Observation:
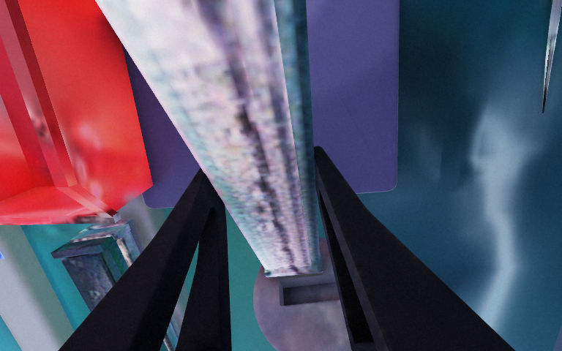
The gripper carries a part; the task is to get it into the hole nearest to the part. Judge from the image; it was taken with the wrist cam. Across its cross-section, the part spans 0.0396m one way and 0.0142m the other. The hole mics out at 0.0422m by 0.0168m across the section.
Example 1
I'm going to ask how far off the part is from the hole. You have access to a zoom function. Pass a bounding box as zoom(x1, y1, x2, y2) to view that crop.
zoom(190, 30, 510, 350)
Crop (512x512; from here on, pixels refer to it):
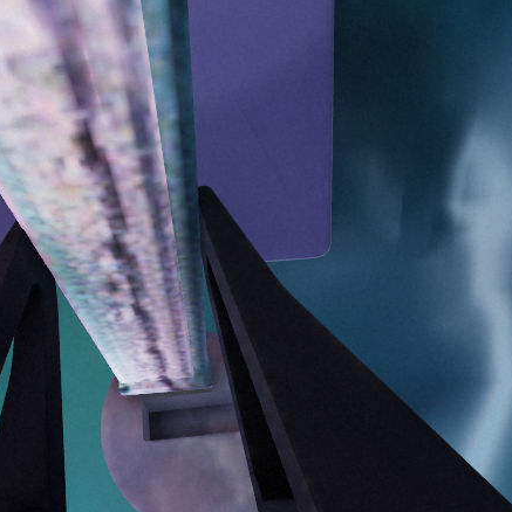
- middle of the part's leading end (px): (165, 375)
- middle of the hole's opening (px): (190, 414)
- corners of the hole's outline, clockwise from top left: (141, 400), (236, 389), (245, 431), (143, 441)
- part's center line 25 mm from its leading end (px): (158, 354)
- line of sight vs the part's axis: 19°
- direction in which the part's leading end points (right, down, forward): [0.15, 0.63, 0.76]
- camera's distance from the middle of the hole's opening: 17.7 cm
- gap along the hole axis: 7 mm
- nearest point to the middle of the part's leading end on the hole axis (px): (189, 409)
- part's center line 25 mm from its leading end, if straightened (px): (156, 351)
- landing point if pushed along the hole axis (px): (167, 382)
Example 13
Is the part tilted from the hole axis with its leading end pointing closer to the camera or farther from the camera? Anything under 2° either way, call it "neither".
farther
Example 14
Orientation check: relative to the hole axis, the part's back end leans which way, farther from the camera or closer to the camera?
closer
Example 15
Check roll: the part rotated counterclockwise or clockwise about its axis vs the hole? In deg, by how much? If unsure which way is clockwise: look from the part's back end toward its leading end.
1° clockwise
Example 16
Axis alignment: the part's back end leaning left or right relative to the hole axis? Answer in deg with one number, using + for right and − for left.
1
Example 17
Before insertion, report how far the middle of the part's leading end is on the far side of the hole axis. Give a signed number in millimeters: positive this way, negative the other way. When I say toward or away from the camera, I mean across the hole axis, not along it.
17
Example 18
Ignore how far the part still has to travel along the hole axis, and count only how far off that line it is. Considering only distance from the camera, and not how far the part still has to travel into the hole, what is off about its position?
It is too far from the camera
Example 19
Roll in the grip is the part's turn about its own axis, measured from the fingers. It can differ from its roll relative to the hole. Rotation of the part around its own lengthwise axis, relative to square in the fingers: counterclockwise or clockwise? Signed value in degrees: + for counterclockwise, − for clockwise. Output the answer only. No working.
-2
